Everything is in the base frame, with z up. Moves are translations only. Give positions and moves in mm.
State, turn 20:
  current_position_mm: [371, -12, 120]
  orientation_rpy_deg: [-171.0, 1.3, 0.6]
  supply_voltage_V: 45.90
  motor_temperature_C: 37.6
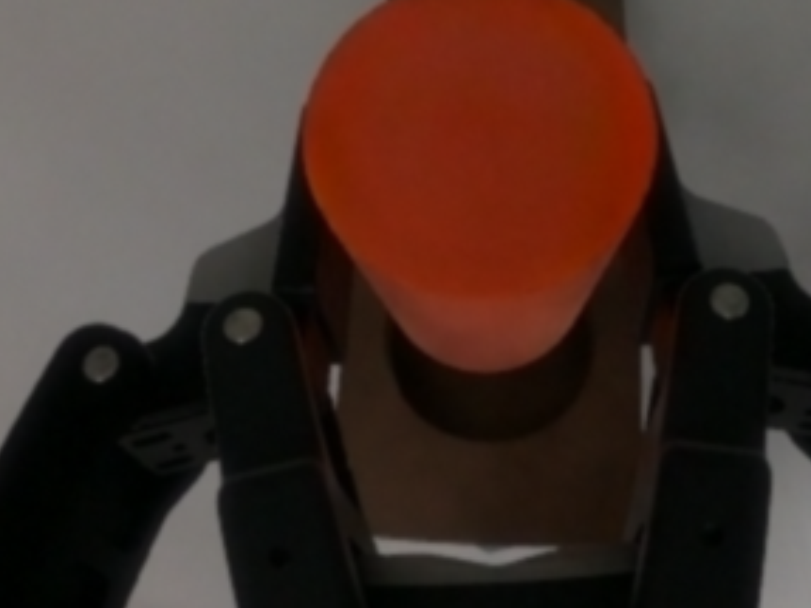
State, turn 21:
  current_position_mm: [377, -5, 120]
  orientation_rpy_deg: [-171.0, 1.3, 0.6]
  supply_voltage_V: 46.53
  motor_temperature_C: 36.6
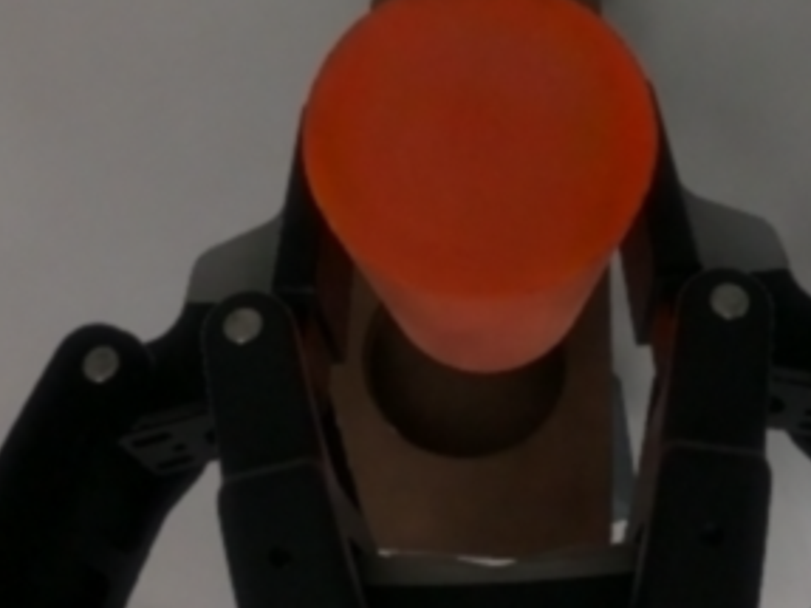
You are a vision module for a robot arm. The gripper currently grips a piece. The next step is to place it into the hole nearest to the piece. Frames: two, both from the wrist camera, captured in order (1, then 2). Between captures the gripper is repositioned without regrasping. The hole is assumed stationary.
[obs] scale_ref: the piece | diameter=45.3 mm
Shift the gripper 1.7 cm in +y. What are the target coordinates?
[377, 12, 120]
